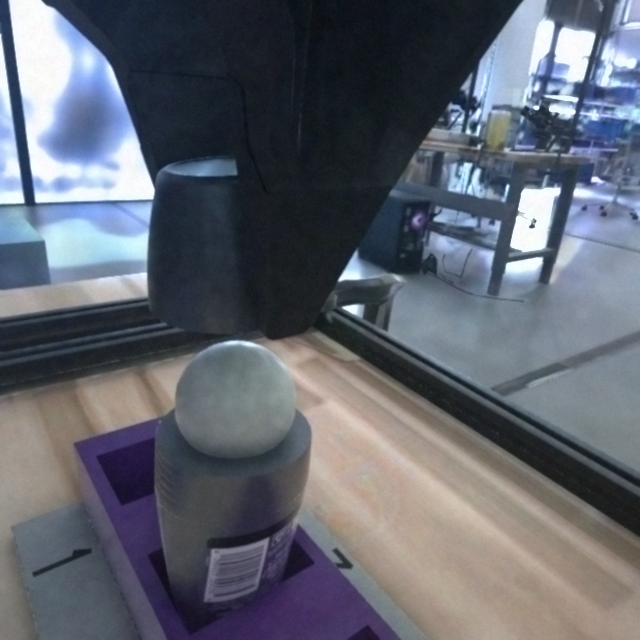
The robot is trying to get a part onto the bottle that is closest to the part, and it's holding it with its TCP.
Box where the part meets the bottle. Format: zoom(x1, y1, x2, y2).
zoom(70, 120, 420, 470)
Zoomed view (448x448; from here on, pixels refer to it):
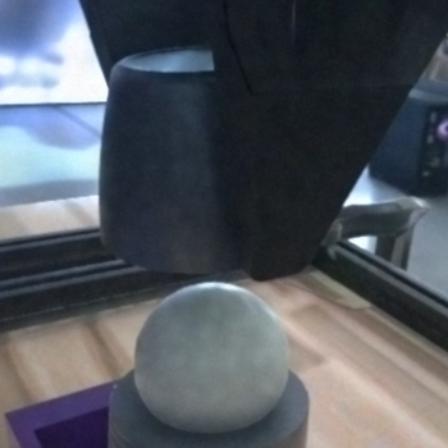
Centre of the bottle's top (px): (214, 291)
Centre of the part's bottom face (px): (220, 221)
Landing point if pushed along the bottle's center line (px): (218, 297)
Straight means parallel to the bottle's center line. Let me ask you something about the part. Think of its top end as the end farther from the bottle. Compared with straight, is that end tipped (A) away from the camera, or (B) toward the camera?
B
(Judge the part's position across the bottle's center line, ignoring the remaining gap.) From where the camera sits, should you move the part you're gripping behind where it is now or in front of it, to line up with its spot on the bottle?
Behind
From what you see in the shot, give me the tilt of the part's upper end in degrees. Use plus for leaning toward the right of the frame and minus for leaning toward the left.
-6°
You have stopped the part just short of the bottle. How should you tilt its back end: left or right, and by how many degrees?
Right, 6°
